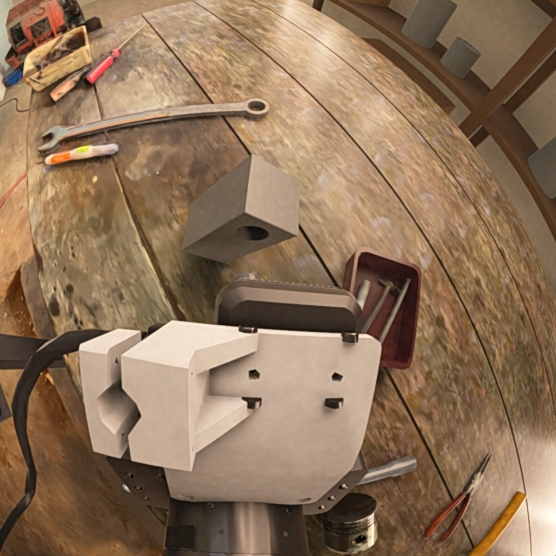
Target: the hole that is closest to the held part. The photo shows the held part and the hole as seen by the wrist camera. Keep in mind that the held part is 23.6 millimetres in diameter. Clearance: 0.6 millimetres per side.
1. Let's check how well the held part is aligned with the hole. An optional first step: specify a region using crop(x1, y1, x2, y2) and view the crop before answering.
crop(190, 200, 290, 300)
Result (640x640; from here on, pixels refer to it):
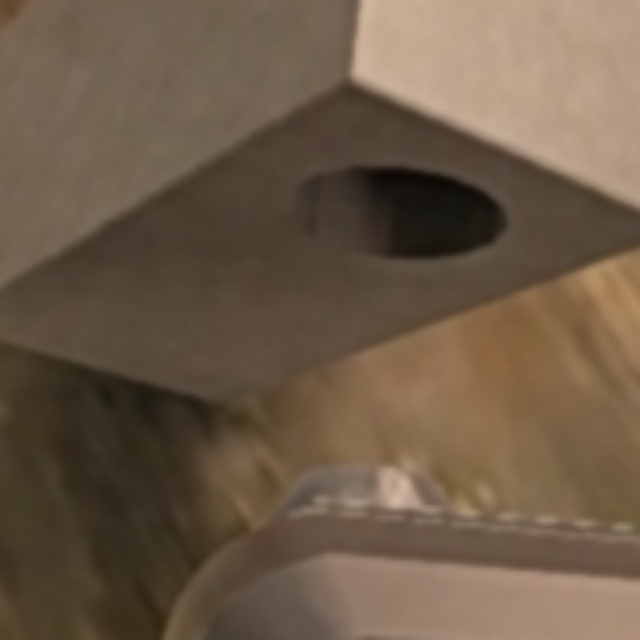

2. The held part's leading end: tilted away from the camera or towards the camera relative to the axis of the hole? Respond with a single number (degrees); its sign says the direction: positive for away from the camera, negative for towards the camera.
0

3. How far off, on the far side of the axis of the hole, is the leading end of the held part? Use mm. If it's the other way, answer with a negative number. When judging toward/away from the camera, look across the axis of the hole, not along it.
+6

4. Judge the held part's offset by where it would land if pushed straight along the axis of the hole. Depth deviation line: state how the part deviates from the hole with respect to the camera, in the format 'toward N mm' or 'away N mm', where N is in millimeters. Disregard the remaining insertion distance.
away 6 mm

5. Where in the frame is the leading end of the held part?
(374, 476)

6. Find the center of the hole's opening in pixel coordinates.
(395, 215)

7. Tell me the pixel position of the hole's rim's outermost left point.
(282, 205)

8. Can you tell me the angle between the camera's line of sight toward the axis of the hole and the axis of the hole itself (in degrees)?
66

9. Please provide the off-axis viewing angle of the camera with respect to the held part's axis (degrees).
75

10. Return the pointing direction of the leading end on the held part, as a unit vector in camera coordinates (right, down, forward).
[0.08, -0.96, 0.26]

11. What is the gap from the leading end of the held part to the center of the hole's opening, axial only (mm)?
29

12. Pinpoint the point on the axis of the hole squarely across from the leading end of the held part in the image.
(373, 460)

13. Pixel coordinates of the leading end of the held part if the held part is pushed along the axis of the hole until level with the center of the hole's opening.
(395, 238)

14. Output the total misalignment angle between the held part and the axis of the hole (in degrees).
1
